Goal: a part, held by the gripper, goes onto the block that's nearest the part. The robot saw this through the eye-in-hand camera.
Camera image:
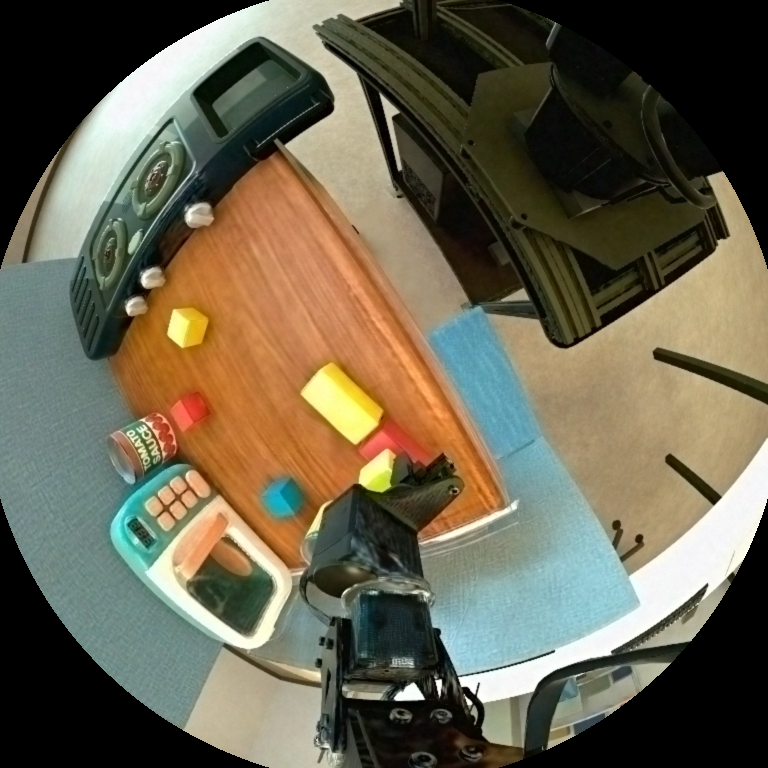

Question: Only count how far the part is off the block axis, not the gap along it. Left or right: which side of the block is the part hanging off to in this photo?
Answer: left
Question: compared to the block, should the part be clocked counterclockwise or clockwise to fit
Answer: counterclockwise
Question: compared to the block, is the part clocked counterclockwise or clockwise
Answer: clockwise
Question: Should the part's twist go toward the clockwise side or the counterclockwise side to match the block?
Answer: counterclockwise
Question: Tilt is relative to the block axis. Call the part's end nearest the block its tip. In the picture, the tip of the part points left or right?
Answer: left
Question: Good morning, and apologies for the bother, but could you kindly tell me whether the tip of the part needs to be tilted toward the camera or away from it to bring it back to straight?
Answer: Toward
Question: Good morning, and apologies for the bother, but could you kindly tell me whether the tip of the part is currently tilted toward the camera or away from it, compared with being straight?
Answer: Away
